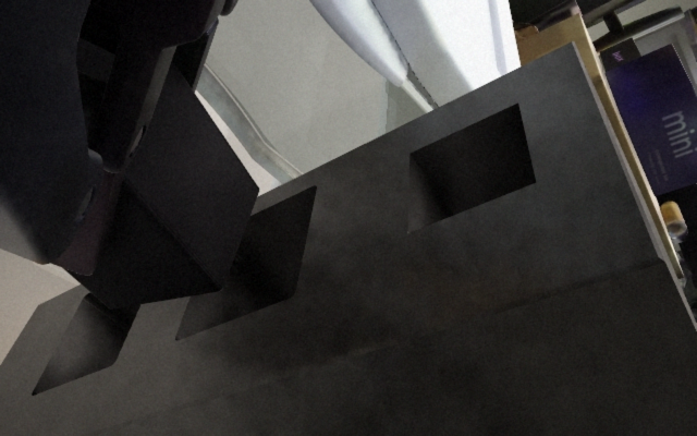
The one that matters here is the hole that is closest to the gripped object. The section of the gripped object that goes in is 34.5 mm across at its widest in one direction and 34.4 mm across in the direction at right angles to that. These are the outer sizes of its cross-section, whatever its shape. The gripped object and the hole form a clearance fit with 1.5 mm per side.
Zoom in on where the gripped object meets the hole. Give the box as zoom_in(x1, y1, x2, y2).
zoom_in(0, 56, 380, 436)
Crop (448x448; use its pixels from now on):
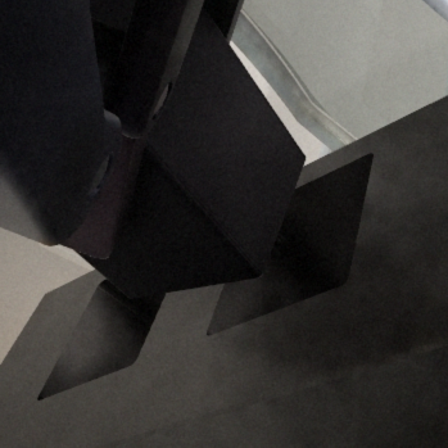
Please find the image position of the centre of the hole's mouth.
(292, 241)
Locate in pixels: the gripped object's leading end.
(222, 227)
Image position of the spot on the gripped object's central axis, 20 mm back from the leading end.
(164, 160)
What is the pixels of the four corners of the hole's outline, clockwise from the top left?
(251, 209), (374, 150), (347, 283), (204, 337)
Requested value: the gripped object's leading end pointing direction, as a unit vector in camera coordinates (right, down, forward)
[0.40, 0.68, 0.62]
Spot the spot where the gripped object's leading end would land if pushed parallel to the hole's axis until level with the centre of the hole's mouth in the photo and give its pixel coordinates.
(254, 254)
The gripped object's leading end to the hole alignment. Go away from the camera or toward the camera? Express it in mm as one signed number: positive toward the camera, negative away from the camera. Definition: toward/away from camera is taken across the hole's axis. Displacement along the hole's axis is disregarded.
8.8
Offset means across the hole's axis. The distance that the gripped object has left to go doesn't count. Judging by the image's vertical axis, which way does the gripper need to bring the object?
Up
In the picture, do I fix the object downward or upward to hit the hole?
Fix it upward in the picture.
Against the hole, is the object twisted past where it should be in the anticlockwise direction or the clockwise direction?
clockwise
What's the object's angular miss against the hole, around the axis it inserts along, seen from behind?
4.1 degrees clockwise
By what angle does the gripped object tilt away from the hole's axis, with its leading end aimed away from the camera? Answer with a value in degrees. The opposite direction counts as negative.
8.3
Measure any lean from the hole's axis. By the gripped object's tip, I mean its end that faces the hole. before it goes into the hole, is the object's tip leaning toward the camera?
no
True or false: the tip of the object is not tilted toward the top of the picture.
True
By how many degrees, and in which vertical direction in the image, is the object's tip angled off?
6.7° down
